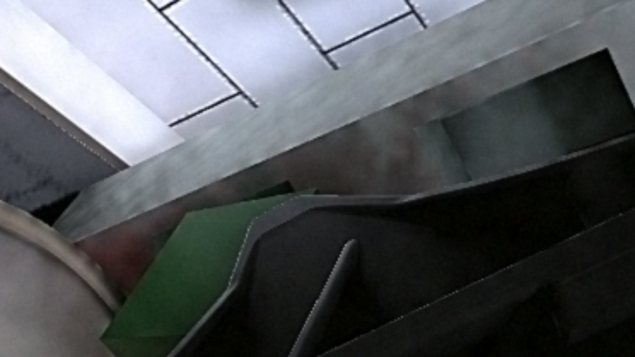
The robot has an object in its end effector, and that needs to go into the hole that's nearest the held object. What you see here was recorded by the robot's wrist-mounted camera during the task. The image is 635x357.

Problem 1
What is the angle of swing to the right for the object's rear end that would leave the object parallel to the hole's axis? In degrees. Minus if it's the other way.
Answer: +6
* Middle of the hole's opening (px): (248, 257)
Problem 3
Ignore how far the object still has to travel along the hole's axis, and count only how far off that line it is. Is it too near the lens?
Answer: Yes
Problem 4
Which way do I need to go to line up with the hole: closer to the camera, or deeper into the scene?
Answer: Deeper into the scene.
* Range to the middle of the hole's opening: 20.6 cm
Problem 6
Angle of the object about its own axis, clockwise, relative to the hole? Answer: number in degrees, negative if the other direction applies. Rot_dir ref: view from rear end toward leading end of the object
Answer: +2
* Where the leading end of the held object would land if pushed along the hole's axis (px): (296, 202)
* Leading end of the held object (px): (279, 243)
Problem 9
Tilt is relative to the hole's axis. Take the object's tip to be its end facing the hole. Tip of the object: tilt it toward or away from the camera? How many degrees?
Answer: Away, 17°
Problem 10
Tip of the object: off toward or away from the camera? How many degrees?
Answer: Toward, 17°
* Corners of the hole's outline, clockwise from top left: (150, 237), (288, 180), (351, 278), (214, 325)
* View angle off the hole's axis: 40°
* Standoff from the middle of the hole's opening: 17.4 mm
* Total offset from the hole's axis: 22.4 mm
